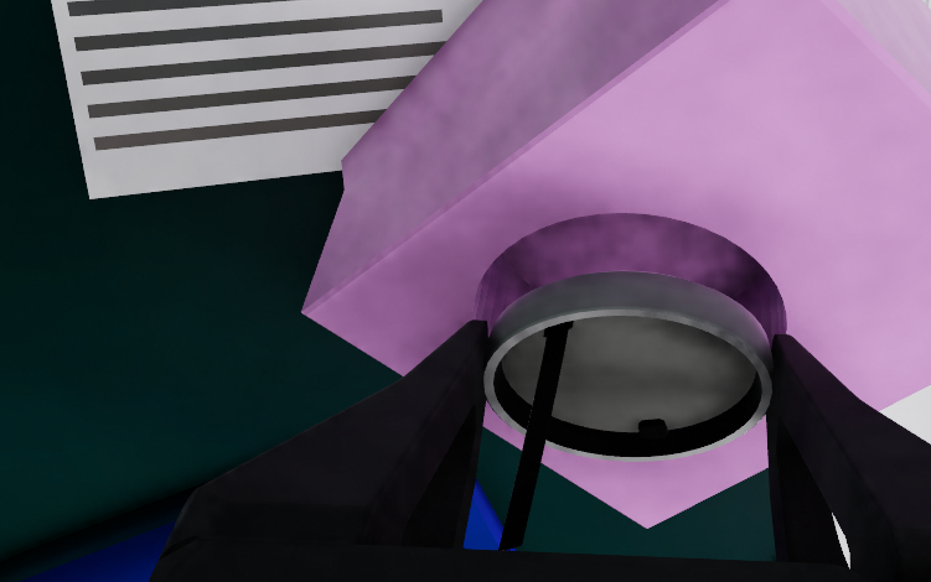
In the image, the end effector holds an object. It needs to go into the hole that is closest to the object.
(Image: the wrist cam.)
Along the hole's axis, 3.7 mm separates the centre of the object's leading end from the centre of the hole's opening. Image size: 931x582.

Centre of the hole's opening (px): [629, 327]
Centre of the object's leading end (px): [630, 344]
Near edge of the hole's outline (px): [637, 213]
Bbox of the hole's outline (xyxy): [473, 212, 787, 424]
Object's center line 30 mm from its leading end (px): [622, 514]
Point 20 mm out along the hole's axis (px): [623, 424]
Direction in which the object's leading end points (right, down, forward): [0.02, -0.71, 0.70]
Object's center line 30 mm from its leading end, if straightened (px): [619, 501]
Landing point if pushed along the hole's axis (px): [631, 328]
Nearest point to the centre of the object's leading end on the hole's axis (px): [628, 343]
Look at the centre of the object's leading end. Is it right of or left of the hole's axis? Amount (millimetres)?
Right, 0.3 mm
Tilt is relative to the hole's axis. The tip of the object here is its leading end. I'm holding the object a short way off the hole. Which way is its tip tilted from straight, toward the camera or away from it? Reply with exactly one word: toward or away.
toward
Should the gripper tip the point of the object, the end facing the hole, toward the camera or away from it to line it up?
Away from it
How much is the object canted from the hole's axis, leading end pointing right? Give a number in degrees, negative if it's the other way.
-1
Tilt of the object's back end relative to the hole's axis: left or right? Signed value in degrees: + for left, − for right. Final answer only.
-1
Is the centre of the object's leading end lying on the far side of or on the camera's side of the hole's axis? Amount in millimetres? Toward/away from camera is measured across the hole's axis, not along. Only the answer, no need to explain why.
Far side, 0.3 mm
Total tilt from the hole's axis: 8 degrees
